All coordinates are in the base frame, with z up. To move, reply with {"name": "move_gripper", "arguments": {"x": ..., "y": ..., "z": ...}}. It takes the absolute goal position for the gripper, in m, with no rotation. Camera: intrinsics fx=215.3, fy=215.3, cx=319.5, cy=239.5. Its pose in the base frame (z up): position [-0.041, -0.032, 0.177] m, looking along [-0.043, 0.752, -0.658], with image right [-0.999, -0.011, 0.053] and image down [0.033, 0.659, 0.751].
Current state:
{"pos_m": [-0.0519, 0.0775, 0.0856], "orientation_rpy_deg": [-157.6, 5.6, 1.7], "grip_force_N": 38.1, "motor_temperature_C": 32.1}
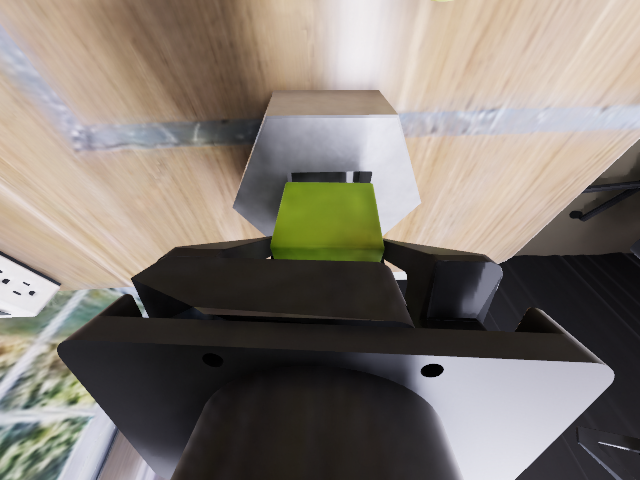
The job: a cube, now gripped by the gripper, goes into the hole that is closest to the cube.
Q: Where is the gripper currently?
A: [-0.0519, 0.0775, 0.0856]
